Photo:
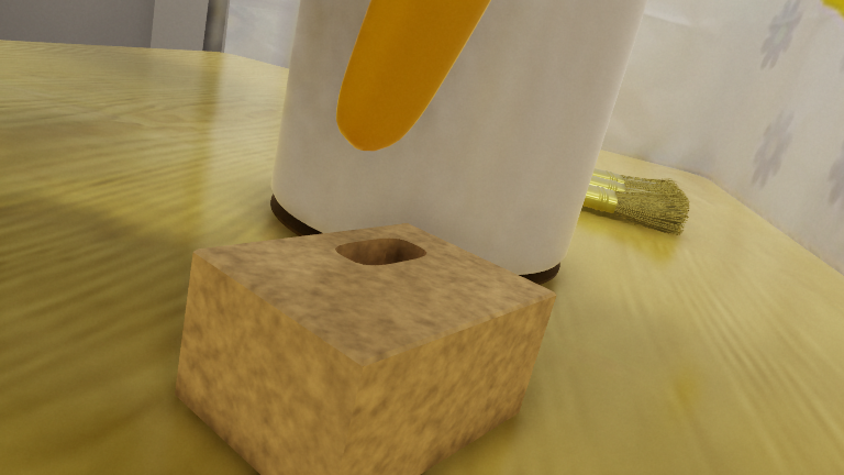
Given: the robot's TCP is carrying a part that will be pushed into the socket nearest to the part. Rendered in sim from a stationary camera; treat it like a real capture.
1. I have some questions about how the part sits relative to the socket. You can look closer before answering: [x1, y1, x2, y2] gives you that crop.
[90, 0, 540, 450]
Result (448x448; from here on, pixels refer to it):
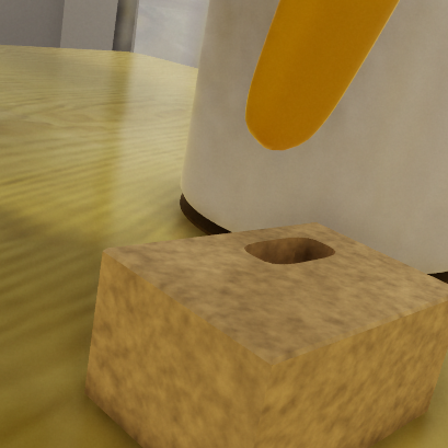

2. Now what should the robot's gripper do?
Tilt the part's back end 13.6 degrees left and 10.8 degrees farther from the camera, pivoting on its bottom. Shift the part 8 mm right and 11 mm farther from the camera. Then slide it straight in.
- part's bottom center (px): (271, 144)
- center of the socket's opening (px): (291, 249)
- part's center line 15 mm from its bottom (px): (306, 71)
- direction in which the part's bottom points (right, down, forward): [-0.45, 0.78, 0.43]
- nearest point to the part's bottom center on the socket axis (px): (315, 144)
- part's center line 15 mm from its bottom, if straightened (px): (288, 61)
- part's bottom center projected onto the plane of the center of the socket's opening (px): (247, 260)
